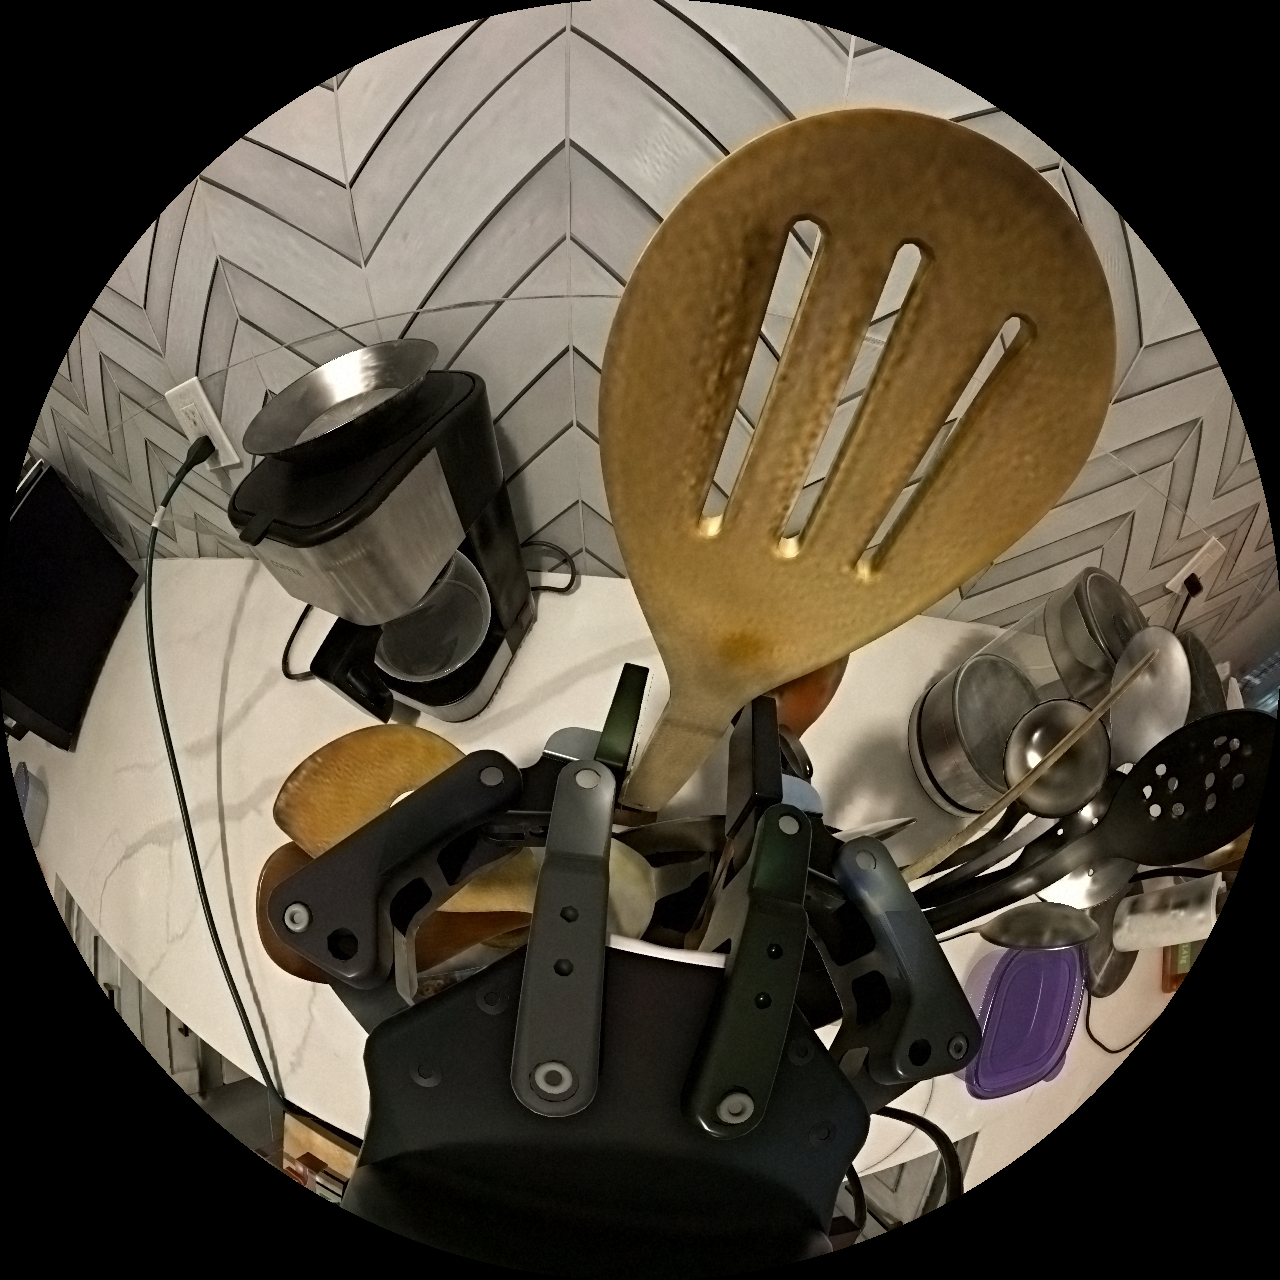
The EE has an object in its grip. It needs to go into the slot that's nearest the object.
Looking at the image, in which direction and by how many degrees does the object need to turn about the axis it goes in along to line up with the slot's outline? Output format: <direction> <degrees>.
counterclockwise 4.7
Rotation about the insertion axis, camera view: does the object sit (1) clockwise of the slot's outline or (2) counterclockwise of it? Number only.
1
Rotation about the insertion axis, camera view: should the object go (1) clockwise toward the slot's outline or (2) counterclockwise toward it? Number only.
2
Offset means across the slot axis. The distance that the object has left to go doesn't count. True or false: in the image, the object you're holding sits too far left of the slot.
False
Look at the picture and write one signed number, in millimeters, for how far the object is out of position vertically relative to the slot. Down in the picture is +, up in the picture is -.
+6.6 mm
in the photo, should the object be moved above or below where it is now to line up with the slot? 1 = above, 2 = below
1
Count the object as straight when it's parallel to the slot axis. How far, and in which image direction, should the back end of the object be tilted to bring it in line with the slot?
3.4° to the left
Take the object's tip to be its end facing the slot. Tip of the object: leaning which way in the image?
Left
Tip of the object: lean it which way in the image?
Right
